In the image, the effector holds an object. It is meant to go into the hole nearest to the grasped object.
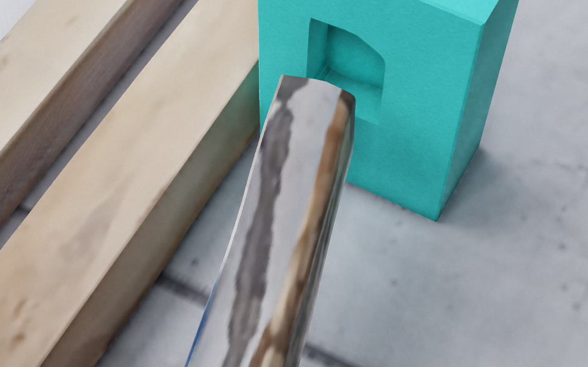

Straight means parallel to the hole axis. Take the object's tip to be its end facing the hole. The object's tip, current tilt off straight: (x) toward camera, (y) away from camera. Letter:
x
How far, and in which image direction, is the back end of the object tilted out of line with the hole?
15° to the right
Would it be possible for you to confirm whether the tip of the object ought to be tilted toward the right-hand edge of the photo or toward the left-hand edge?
It ought to be tilted toward the right-hand edge.
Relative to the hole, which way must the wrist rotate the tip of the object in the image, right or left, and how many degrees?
Right, 15 degrees
